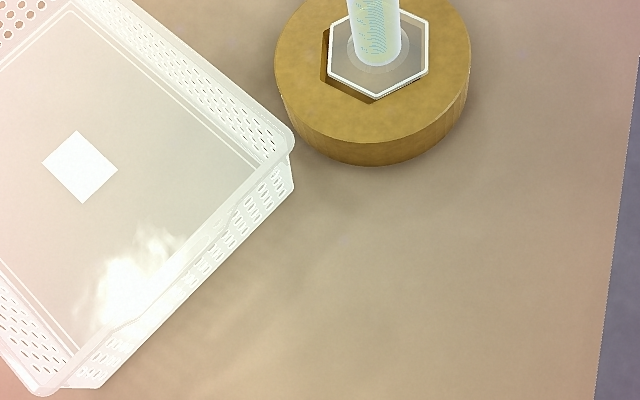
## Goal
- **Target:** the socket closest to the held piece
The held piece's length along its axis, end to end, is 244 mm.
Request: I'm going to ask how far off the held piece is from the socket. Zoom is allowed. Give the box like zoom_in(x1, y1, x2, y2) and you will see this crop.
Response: zoom_in(280, 0, 510, 230)
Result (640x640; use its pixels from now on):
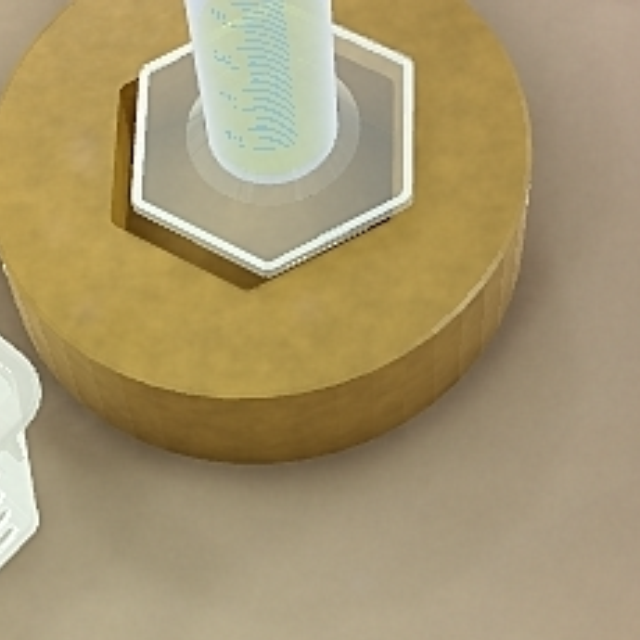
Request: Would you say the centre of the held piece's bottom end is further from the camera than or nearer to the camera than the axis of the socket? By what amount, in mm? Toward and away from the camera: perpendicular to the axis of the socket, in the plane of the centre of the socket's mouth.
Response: 0 mm
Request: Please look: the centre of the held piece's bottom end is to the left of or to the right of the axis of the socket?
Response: right
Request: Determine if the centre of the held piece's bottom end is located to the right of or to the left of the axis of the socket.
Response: right
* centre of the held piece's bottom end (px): (273, 139)
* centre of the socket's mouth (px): (252, 151)
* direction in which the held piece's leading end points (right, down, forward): [0.14, 0.36, 0.92]
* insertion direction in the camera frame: [0.13, 0.37, 0.92]
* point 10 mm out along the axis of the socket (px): (250, 128)
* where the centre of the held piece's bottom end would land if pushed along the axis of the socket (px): (274, 149)
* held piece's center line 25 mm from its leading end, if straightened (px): (267, 79)
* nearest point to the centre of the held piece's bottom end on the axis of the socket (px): (251, 140)
